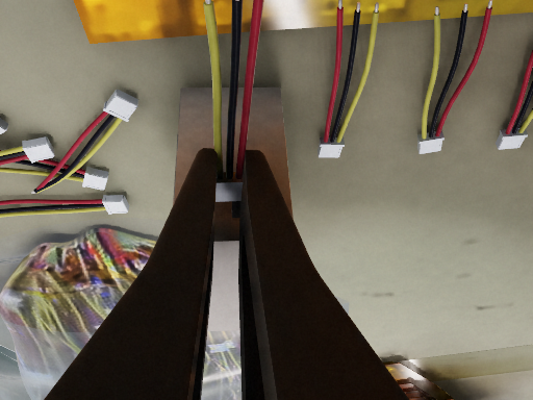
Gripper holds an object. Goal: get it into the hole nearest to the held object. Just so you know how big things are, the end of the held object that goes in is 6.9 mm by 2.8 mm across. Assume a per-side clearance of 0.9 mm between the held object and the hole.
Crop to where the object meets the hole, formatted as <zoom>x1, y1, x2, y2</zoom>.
<zoom>110, 100, 320, 310</zoom>
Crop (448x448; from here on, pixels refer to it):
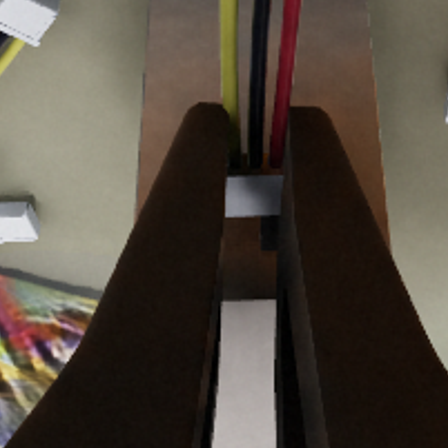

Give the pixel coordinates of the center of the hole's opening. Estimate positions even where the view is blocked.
(303, 231)

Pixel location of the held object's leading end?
(252, 206)

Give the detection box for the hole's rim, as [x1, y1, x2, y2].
[259, 211, 349, 251]

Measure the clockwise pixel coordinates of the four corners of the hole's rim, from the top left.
(259, 213), (346, 211), (349, 249), (259, 251)

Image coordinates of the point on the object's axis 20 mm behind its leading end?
(263, 56)

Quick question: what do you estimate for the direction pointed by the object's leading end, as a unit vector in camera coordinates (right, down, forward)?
[-0.10, 0.60, 0.80]

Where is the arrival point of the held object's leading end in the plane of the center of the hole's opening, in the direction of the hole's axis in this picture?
(253, 242)

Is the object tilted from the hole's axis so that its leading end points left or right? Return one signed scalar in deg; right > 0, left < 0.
-4

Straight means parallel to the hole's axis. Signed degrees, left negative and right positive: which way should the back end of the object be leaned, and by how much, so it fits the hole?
-4°

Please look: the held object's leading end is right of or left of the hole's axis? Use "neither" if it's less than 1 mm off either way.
Left

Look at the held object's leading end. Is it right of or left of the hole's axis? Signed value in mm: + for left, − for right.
5

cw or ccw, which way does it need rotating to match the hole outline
cw

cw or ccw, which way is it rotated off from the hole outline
ccw

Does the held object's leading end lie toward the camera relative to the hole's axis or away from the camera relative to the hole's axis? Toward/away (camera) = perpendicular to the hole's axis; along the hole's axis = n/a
Toward

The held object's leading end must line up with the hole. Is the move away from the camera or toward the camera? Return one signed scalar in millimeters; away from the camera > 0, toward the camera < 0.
1

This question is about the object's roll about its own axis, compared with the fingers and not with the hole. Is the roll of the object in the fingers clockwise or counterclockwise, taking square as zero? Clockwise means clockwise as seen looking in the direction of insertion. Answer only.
Counterclockwise

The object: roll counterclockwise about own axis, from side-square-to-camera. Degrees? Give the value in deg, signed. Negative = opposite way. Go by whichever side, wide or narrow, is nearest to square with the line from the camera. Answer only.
8

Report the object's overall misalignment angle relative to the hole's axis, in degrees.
4°
